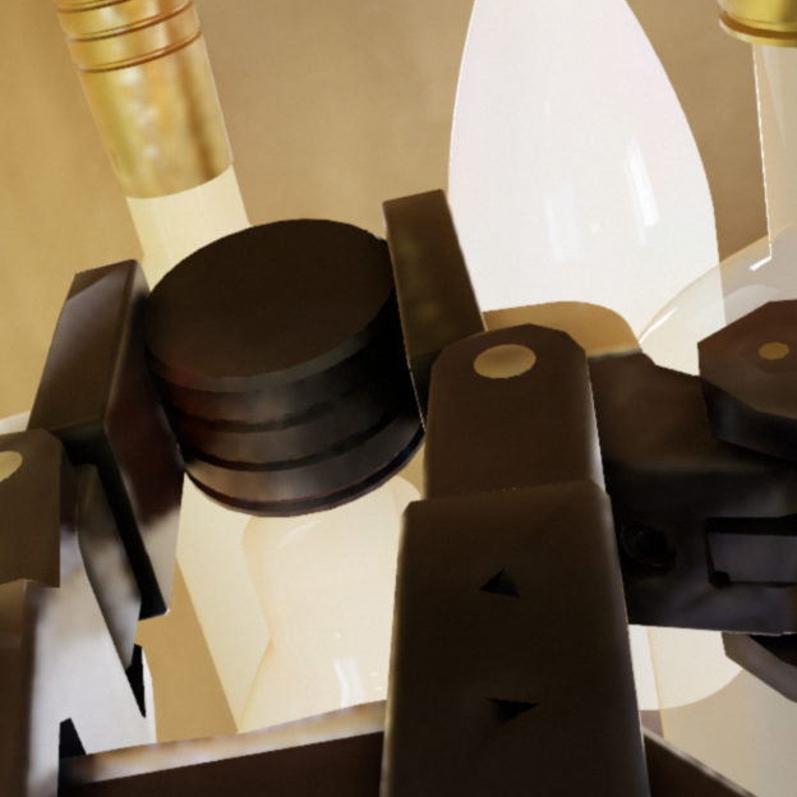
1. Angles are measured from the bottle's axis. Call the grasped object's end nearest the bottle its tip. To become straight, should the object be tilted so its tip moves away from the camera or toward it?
It should be tilted so its tip moves toward the camera.
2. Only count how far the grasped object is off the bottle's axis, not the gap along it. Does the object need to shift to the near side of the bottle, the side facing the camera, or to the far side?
far
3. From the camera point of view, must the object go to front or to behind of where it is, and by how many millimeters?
To behind, 15.4 mm
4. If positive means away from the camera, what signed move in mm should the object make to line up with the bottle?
+15.4 mm
